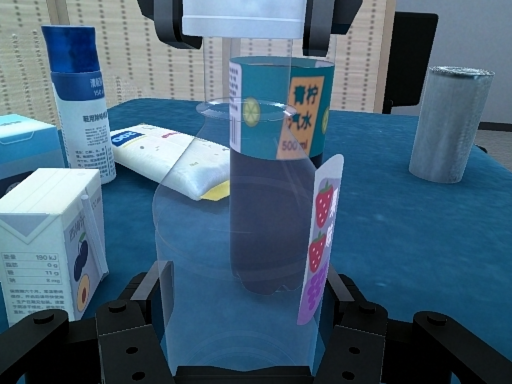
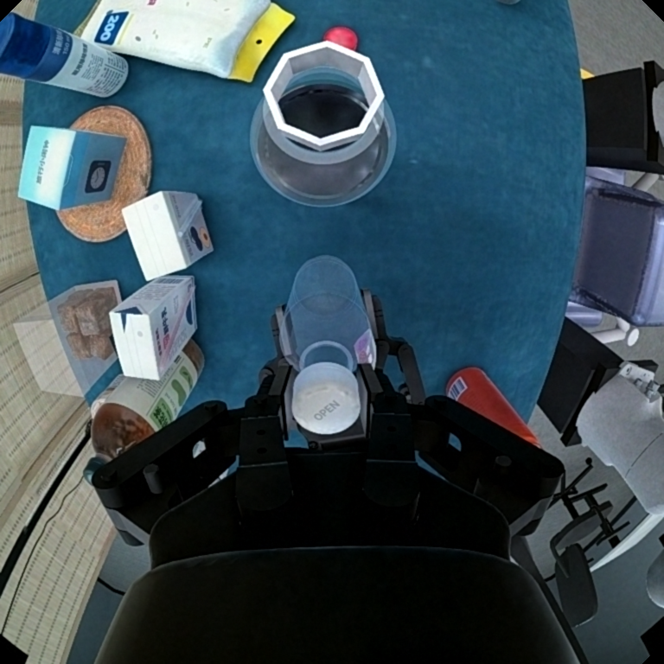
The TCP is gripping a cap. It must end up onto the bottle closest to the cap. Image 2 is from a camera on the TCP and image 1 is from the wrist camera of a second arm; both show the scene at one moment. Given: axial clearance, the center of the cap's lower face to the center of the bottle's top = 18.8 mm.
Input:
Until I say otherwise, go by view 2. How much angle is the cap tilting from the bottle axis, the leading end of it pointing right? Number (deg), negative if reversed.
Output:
0

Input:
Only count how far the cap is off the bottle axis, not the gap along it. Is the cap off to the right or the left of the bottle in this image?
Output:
The left

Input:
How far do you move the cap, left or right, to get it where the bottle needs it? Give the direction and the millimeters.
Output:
0.7 mm right

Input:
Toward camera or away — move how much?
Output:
2.4 mm toward the camera.

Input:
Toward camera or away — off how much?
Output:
2.4 mm away from the camera.
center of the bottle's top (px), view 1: (246, 104)
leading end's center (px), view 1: (244, 36)
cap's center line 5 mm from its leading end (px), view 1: (245, 16)
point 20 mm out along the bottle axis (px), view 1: (248, 31)
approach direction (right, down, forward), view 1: [-0.04, 0.90, 0.43]
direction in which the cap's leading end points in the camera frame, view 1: [-0.03, 0.91, 0.42]
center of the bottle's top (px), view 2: (326, 365)
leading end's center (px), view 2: (325, 389)
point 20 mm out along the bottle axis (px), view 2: (327, 387)
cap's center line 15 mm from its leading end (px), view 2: (326, 408)
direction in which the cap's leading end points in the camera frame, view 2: [-0.02, -0.43, 0.90]
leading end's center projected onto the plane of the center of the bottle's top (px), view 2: (325, 369)
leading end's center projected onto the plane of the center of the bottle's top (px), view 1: (243, 105)
